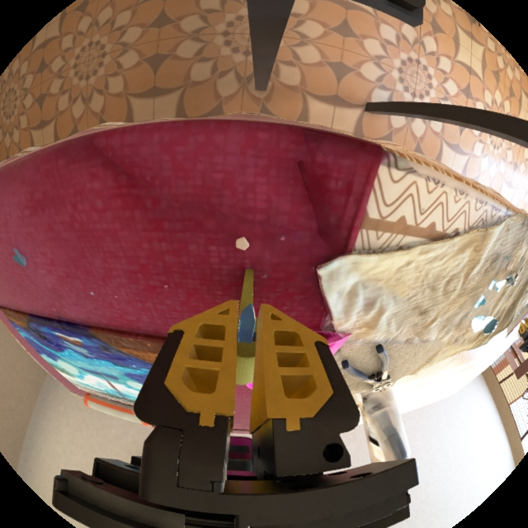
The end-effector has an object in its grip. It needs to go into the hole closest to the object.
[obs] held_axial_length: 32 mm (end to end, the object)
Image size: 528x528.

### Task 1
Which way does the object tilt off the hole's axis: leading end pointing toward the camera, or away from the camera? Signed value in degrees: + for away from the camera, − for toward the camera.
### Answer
+1.5

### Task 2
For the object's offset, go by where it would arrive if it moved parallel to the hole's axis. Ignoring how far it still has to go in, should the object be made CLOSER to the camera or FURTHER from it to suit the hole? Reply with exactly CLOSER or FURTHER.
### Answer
FURTHER

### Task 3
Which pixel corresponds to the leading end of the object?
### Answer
[244, 340]

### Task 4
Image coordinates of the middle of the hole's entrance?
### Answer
[245, 334]

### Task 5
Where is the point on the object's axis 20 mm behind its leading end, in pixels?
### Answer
[247, 320]

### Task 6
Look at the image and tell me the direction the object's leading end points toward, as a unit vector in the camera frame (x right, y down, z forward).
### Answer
[-0.13, 0.78, 0.61]

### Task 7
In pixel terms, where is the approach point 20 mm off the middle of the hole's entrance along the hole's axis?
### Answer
[248, 314]

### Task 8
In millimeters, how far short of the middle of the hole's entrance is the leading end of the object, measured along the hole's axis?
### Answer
6.7 mm

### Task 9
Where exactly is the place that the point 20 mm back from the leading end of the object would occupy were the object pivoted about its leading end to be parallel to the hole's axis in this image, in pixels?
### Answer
[248, 319]

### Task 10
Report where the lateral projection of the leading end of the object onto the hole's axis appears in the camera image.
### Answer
[246, 328]

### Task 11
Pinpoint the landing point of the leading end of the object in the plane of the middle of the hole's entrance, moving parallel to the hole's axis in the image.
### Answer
[244, 346]

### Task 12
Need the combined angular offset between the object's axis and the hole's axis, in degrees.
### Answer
1.7°
